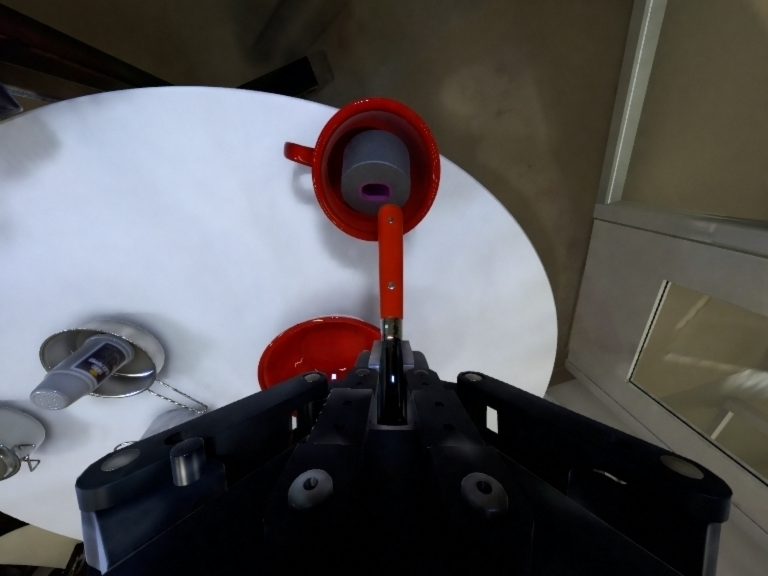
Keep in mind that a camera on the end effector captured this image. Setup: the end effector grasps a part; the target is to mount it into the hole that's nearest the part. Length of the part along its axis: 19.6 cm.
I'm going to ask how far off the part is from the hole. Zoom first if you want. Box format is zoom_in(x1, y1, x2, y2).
zoom_in(350, 130, 470, 250)
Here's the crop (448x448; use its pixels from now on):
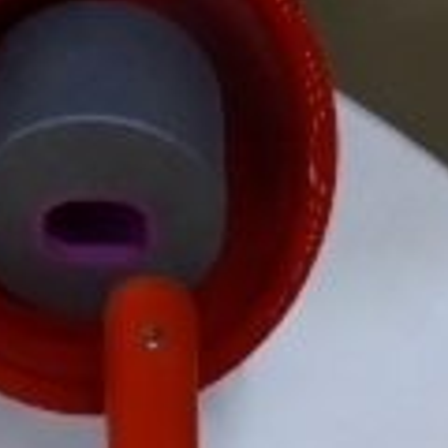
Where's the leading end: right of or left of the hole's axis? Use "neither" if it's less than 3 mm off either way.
Right
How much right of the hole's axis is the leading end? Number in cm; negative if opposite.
1.10
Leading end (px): (149, 284)
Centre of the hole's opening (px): (95, 232)
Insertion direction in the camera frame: [0.01, -0.91, 0.41]
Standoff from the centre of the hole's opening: 1.19 cm
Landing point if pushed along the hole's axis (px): (150, 239)
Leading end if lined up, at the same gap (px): (94, 277)
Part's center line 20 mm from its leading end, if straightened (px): (149, 366)
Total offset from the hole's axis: 1.11 cm
